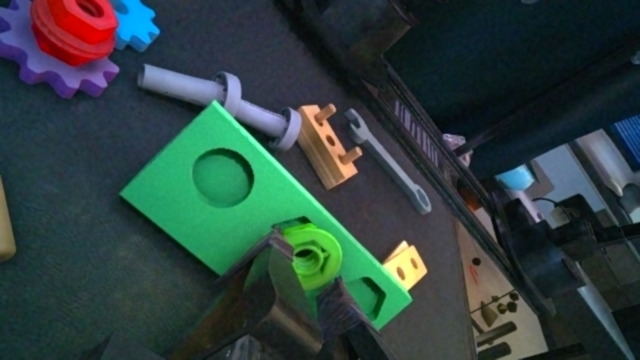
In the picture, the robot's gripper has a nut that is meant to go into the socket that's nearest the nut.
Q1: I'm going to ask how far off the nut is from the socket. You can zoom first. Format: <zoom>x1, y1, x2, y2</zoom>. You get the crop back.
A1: <zoom>200, 150, 350, 300</zoom>
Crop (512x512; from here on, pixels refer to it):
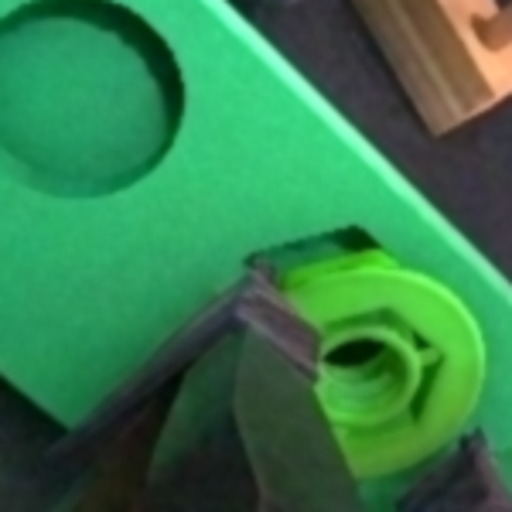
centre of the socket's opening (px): (324, 326)
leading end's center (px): (348, 328)
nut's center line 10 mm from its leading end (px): (357, 369)
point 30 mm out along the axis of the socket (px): (346, 434)
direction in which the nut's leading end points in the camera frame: [-0.17, -0.40, 0.90]
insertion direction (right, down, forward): [-0.15, -0.29, 0.95]
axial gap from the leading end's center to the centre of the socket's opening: 2.1 mm
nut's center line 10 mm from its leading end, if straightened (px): (356, 361)
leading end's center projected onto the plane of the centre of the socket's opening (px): (347, 322)
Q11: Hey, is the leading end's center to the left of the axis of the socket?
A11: no
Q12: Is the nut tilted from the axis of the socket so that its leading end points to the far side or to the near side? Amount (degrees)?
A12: near side, 7 deg
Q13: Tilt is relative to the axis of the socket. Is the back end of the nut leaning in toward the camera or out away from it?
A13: away
